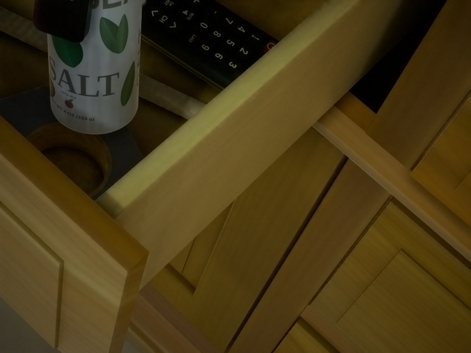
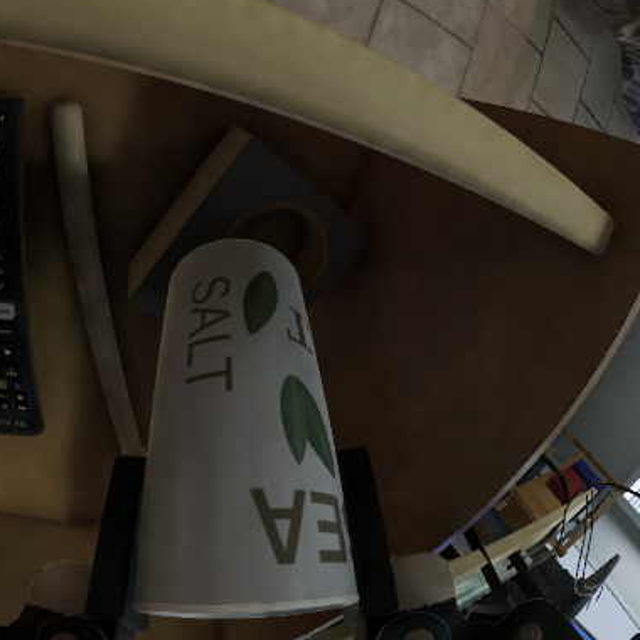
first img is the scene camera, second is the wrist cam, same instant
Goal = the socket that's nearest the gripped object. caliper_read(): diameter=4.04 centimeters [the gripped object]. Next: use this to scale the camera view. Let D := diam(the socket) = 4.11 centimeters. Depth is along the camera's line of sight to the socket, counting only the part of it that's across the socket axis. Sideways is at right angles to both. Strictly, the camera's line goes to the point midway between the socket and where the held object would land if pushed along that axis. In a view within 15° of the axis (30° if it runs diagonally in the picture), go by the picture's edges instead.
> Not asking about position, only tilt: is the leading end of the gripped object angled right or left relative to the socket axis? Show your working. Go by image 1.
Leading end at (94, 106)
50 mm back along its center line: (94, 20)
If it were straight, that would be at (102, 42)
The difference has a component of 9.7 px left
At about 2.38 px/mm, that's 9.7 / 2.38 = 4.1 mm
Its tail end leans asin(4.1 / 50) = 5° that way, so its leading end points right
Answer: Right
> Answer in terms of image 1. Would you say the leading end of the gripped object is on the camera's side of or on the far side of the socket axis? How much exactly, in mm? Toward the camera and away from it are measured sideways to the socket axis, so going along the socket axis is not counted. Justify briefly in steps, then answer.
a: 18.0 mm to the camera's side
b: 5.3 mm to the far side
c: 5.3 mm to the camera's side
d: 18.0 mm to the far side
Image 1: leading end at (94, 106), socket at (64, 161)
Image 2: leading end at (234, 289), socket at (274, 258)
Let g be the gap along the axis, d the offset away from image 1's camera, and s the offset to the right in image 1
s ≈ 11.5 mm
In image 1 it looks 27.1 mm out along the axis: 0.49 g + 0.87 d - 0.02 s = 27.1
In image 2 it looks 0.6 mm out along the axis: 0.54 g - 0.15 d - 0.83 s = 0.6
Solving: g = 23.8 mm, d = 18.0 mm
Answer: d
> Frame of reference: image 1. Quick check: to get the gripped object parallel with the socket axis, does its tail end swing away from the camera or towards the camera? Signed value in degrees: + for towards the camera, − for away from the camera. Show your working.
If it were straight, the gripped object would be seen about 33° from end-on
It's seen about 47° from end-on
Its tail end leans 47 - 33 = 14° away from the camera, so its leading end points towards the camera
Answer: +14
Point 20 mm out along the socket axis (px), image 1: (66, 140)
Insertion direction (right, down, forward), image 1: [-0.20, 0.47, 0.86]
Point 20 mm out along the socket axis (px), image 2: (293, 284)
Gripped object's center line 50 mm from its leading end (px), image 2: (240, 433)
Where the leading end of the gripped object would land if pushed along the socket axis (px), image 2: (219, 256)
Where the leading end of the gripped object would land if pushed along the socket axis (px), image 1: (91, 132)
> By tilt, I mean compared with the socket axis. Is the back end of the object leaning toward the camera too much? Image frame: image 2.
No
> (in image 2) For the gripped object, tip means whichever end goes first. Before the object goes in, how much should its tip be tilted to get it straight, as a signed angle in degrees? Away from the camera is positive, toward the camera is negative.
+4°
